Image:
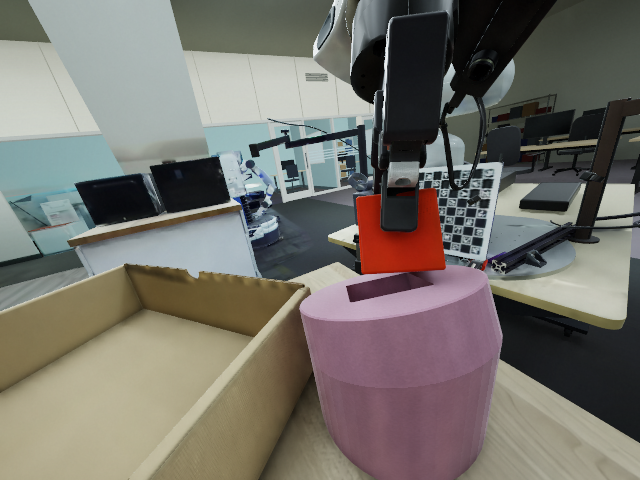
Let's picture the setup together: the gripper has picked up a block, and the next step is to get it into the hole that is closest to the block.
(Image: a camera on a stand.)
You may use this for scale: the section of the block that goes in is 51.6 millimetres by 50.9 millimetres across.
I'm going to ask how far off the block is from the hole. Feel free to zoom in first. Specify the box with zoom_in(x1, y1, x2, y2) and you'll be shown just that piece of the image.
zoom_in(290, 160, 540, 410)
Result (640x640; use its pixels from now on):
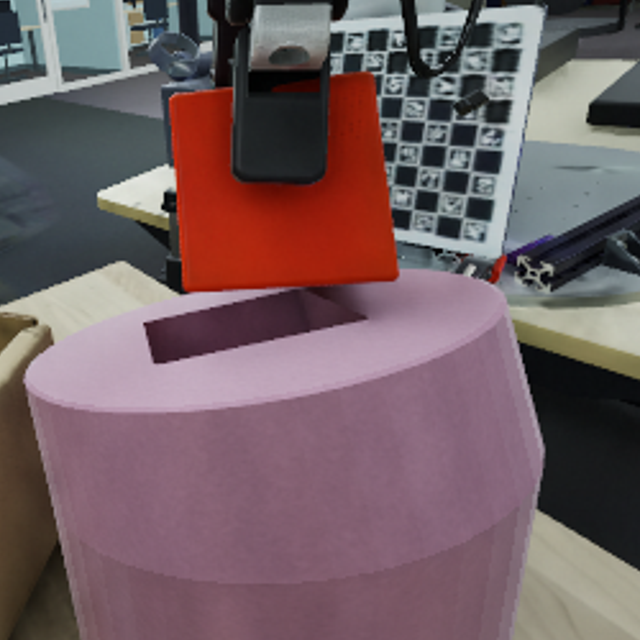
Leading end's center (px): (274, 284)
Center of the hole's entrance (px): (237, 320)
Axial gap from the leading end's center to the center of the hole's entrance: 7.6 mm

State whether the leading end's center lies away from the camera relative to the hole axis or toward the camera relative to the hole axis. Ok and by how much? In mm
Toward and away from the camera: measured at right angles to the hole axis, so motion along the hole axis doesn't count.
Can't tell exactly from this view: probably between 8.0 mm toward and 6.0 mm away. A closer look or another angle would help.

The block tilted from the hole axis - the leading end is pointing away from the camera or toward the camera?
Toward

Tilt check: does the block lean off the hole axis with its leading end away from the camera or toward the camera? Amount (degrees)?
Toward, 8°

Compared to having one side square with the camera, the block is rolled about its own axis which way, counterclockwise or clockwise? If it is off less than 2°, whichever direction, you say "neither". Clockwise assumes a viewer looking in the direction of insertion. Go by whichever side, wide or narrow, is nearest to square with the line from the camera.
Counterclockwise

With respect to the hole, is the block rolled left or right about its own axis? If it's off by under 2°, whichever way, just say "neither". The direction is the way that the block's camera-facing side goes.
Left

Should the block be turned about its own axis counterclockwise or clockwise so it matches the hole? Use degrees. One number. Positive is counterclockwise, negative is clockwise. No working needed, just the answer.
7
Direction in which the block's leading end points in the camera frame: [0.07, 0.99, -0.12]
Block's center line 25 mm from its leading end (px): (265, 198)
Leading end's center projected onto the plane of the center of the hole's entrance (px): (281, 310)
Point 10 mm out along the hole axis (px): (229, 286)

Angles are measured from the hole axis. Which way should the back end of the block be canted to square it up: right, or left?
It should be canted left.

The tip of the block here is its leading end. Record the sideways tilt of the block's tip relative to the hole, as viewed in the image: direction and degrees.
Left, 8°
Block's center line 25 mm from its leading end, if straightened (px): (254, 200)
